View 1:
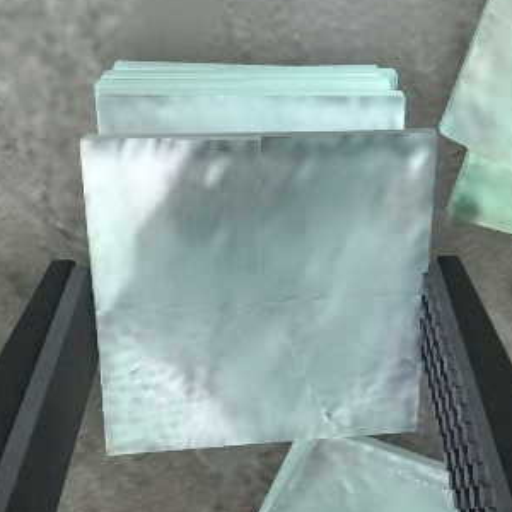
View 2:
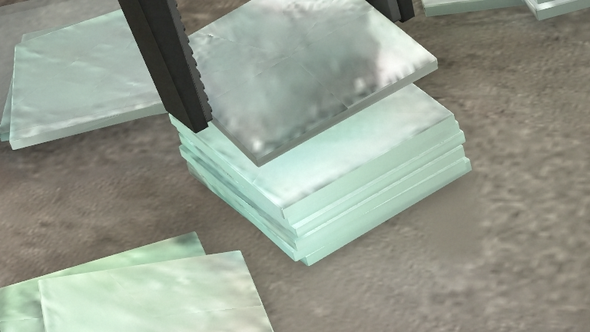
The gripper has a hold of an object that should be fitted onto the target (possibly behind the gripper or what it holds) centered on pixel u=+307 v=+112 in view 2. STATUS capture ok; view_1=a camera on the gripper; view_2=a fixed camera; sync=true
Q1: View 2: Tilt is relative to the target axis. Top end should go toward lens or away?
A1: away
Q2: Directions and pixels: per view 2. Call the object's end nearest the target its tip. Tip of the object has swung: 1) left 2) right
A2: 1
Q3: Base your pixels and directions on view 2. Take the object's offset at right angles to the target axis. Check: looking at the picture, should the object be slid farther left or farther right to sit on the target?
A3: Farther right
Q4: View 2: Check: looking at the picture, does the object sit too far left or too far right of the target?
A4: Too far left
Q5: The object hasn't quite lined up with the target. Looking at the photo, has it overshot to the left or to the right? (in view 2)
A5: It has overshot to the left.
